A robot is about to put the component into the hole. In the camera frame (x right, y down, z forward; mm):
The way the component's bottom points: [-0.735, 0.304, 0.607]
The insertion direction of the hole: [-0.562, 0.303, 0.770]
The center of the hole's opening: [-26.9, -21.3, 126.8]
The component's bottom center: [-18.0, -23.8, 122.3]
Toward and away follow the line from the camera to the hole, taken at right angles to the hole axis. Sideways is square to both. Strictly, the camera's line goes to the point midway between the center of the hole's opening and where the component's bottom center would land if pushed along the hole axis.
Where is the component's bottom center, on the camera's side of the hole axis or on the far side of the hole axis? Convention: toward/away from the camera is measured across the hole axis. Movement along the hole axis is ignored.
far side
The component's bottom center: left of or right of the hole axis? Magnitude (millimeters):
right, 3.5 mm
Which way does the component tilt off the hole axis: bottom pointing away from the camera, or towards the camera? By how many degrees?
towards, 10.0°
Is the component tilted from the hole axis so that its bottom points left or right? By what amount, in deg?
left, 9.3°
